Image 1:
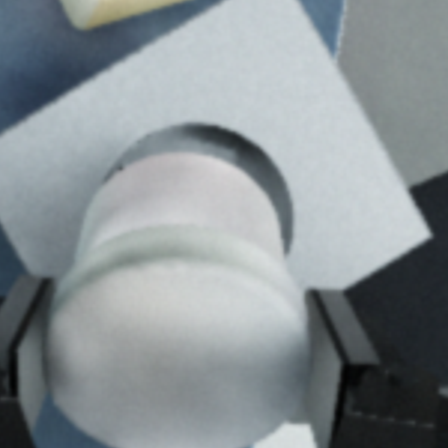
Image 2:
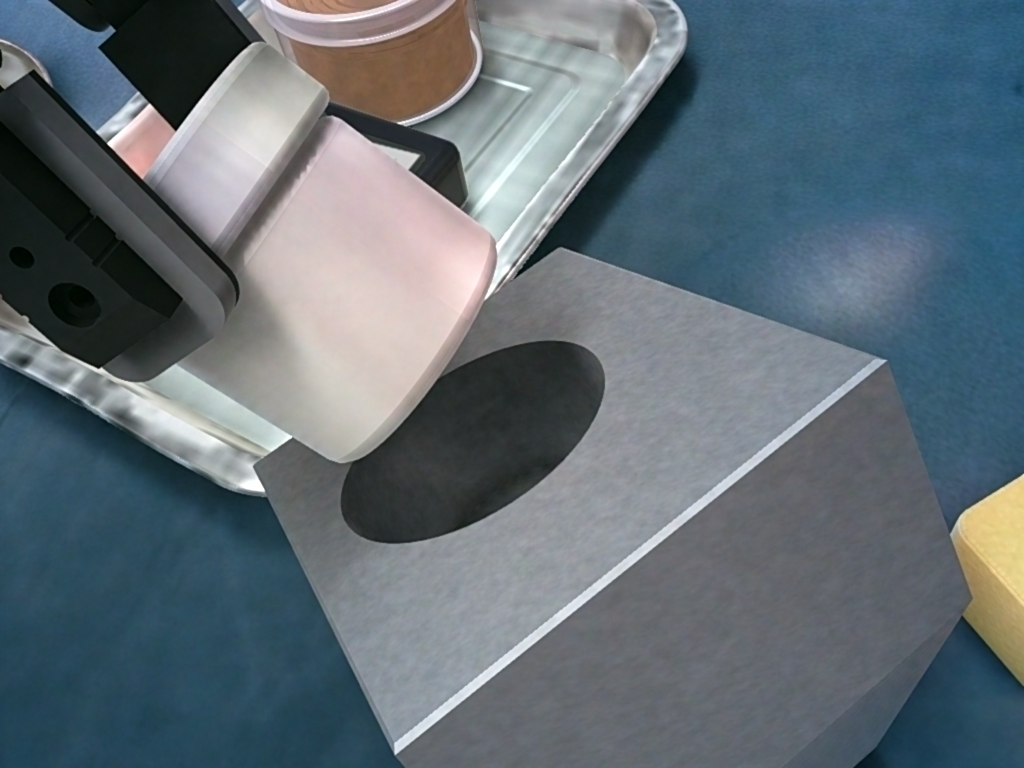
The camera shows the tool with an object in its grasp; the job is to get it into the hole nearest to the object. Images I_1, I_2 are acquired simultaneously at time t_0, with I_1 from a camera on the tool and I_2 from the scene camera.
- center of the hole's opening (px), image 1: (194, 223)
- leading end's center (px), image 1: (181, 236)
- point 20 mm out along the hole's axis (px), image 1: (193, 234)
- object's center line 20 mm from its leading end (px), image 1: (179, 284)
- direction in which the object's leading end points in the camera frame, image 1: [0.05, -0.44, 0.90]
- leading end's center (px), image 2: (419, 351)
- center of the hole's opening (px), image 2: (468, 433)
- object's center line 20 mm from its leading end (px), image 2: (321, 284)
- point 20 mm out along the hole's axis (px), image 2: (412, 345)
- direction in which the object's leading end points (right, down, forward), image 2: [0.78, 0.54, 0.32]
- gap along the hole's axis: 17.1 mm
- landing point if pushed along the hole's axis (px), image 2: (466, 425)
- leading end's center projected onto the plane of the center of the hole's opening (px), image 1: (183, 226)
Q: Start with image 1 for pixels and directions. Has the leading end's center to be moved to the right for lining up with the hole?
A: yes
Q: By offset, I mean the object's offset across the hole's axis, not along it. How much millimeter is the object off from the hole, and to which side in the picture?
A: 2.9 mm to the left
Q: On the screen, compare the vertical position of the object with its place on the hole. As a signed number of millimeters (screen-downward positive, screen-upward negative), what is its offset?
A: +0.8 mm
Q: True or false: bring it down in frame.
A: False
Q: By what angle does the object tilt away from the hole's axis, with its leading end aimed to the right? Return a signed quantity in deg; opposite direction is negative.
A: -1
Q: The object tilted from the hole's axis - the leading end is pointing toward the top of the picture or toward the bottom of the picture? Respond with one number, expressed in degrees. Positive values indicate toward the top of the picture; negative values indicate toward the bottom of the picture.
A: 24
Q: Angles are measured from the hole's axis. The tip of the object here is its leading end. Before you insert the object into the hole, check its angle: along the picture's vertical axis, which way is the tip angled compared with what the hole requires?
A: Up
